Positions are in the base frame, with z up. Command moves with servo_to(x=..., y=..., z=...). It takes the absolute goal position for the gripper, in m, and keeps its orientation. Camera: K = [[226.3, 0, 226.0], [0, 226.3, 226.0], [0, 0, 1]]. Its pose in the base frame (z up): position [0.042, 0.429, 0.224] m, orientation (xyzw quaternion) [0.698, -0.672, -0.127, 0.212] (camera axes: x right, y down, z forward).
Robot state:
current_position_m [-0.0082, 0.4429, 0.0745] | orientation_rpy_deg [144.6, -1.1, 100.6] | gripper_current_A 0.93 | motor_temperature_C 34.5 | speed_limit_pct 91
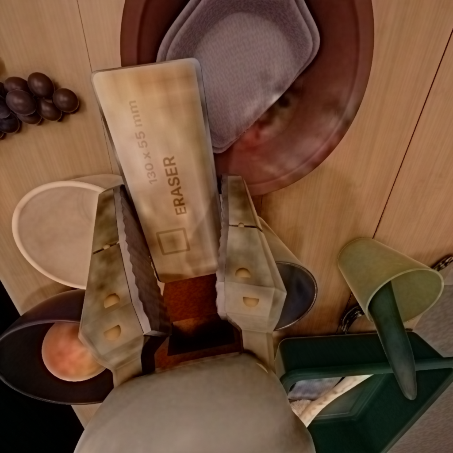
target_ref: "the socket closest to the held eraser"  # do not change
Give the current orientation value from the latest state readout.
[144.6, -1.1, 100.6]
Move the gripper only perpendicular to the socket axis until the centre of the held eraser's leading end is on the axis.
servo_to(x=-0.0105, y=0.4534, z=0.0791)
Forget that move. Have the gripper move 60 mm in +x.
servo_to(x=0.0518, y=0.4429, z=0.0745)
